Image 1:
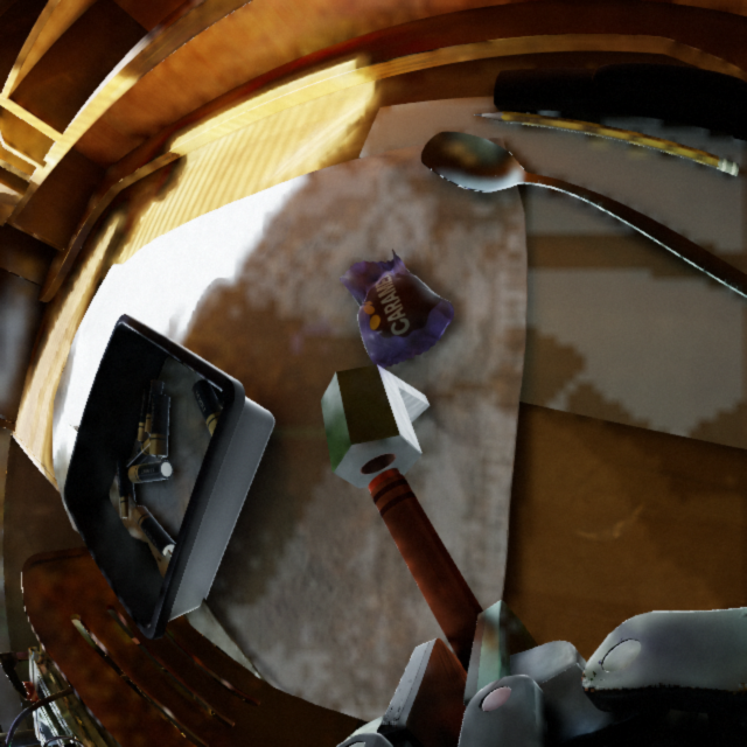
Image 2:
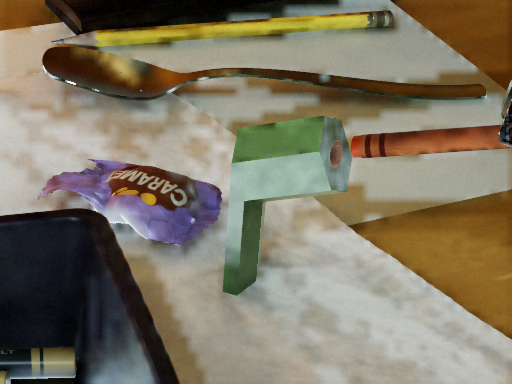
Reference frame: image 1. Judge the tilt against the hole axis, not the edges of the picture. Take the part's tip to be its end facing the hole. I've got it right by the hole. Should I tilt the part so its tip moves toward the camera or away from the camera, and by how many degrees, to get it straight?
Tip away from the camera, 3°
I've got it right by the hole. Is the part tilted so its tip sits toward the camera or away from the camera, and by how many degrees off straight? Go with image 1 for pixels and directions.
Tip toward the camera, 3°
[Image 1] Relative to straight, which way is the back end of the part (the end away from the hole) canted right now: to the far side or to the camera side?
Far side
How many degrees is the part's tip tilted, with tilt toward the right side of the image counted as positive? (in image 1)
-12°
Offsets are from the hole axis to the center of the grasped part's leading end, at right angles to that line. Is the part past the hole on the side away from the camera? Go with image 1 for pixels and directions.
No
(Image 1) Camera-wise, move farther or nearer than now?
Farther
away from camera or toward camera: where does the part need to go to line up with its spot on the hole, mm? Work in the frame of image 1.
away from camera, 2 mm
